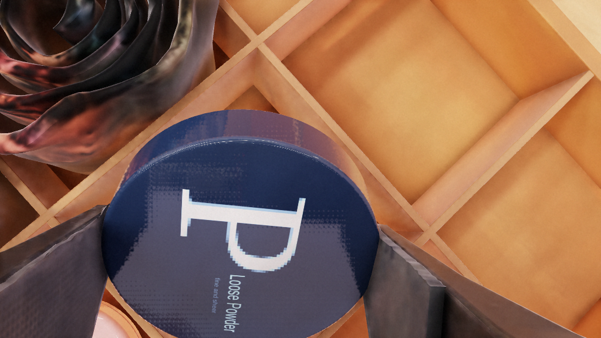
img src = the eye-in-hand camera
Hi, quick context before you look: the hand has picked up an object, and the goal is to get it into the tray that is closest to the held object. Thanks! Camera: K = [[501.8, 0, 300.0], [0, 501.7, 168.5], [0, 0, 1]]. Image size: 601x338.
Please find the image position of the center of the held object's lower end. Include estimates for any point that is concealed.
(245, 223)
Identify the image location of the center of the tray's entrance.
(246, 224)
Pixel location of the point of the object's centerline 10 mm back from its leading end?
(243, 248)
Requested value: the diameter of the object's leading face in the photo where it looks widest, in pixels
254
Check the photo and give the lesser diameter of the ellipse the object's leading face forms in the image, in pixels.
202
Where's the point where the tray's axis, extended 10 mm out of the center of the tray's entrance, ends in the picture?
(247, 224)
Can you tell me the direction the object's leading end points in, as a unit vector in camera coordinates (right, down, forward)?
[-0.05, -0.52, 0.85]
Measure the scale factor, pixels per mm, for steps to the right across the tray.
3.3
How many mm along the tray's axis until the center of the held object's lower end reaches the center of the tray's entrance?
Can't tell exactly from nearly end-on: about 20 to 37 mm. A look from the side would settle it.
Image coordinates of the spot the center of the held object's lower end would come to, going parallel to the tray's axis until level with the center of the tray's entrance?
(244, 223)
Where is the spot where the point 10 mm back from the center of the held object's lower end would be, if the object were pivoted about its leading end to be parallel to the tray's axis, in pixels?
(246, 222)
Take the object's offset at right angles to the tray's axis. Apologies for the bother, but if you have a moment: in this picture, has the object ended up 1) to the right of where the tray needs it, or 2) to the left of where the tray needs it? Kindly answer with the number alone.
2
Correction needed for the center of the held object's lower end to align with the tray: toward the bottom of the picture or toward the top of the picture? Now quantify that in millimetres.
0.3 mm down
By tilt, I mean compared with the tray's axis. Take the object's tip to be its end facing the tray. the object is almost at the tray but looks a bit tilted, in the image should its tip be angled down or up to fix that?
its tip should be angled down.
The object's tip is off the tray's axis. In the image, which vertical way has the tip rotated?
Up
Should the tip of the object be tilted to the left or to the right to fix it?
The tip should be tilted to the left.
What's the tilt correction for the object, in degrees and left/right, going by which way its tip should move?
2° left
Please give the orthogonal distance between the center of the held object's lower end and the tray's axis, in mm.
0.8
